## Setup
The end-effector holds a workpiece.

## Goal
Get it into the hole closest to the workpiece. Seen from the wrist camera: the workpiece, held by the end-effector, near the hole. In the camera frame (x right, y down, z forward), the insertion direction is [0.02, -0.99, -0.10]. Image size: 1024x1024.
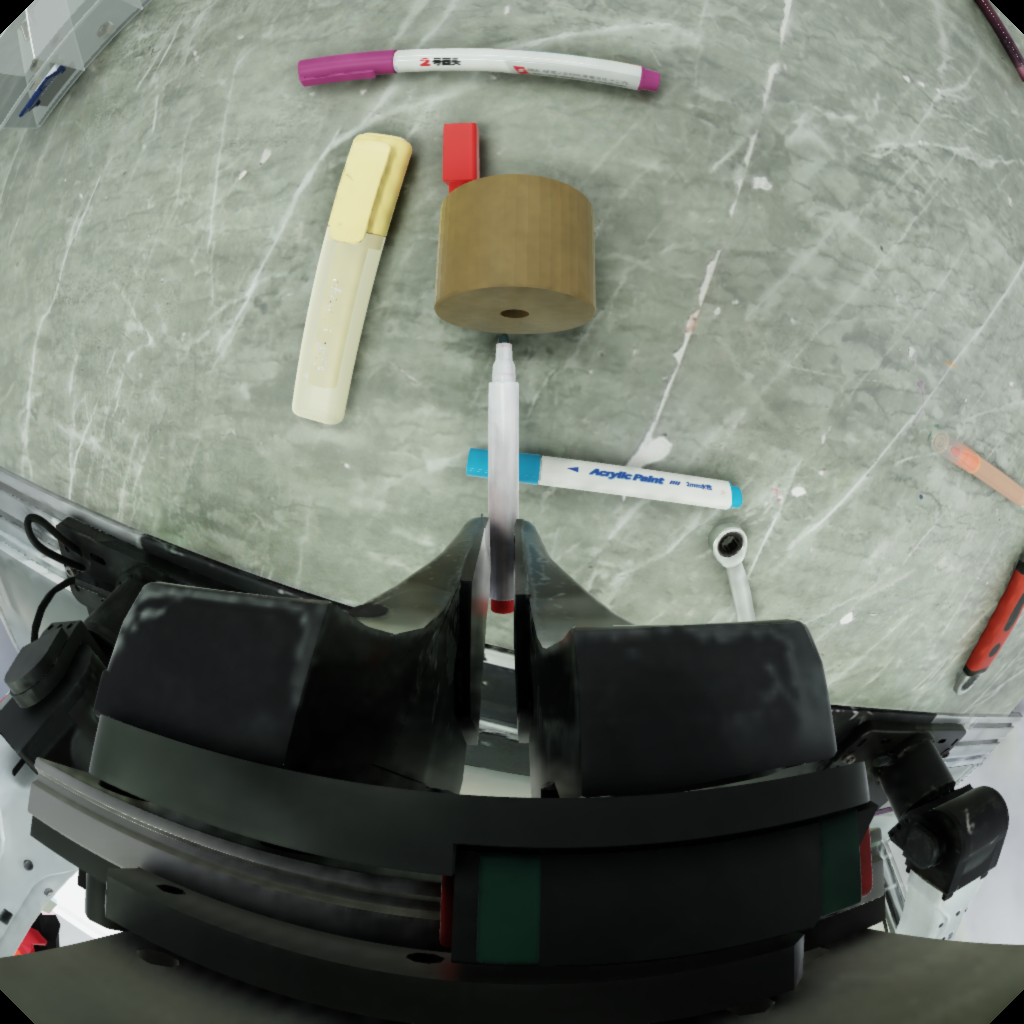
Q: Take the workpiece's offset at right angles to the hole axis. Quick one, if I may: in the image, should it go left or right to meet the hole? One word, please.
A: right

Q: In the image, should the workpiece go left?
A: No

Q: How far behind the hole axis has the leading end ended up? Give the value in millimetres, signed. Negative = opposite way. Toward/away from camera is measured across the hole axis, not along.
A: 2.1

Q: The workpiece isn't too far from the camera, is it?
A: Yes, it is.

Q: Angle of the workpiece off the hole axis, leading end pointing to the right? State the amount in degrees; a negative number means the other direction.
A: -1
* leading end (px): (504, 333)
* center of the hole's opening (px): (514, 313)
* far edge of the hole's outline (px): (514, 317)
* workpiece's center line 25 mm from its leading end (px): (503, 413)
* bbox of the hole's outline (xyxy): [500, 309, 529, 317]
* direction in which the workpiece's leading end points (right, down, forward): [0.00, -0.99, -0.12]
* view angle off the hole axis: 72 deg
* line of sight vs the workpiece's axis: 76 deg
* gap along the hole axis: 5.9 mm
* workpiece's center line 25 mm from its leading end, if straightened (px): (502, 413)
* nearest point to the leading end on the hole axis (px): (514, 331)
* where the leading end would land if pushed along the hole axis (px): (504, 315)
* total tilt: 2 deg
